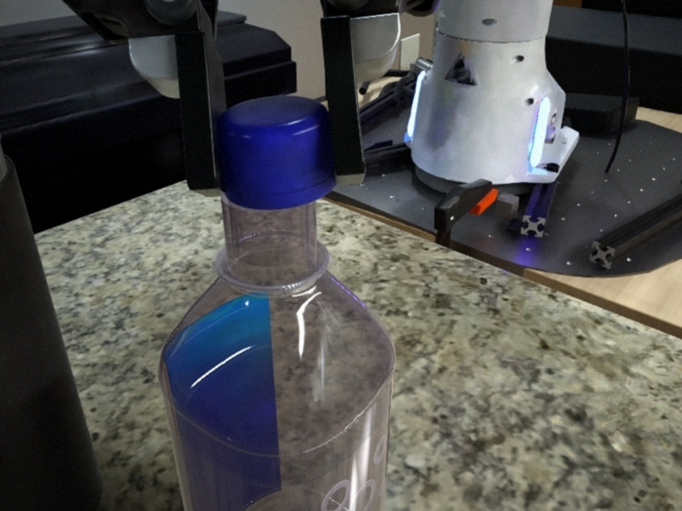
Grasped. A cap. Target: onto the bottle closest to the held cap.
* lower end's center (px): [281, 183]
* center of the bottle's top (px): [268, 191]
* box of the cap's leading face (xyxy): [224, 161, 338, 210]
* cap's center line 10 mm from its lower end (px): [276, 148]
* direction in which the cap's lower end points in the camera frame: [0.08, 0.85, 0.52]
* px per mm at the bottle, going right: 3.8
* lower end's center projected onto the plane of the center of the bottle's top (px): [281, 192]

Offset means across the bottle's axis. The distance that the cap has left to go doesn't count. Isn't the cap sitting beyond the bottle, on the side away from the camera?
No

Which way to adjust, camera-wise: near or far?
Far.

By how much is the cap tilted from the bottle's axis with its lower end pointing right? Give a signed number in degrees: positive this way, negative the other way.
5
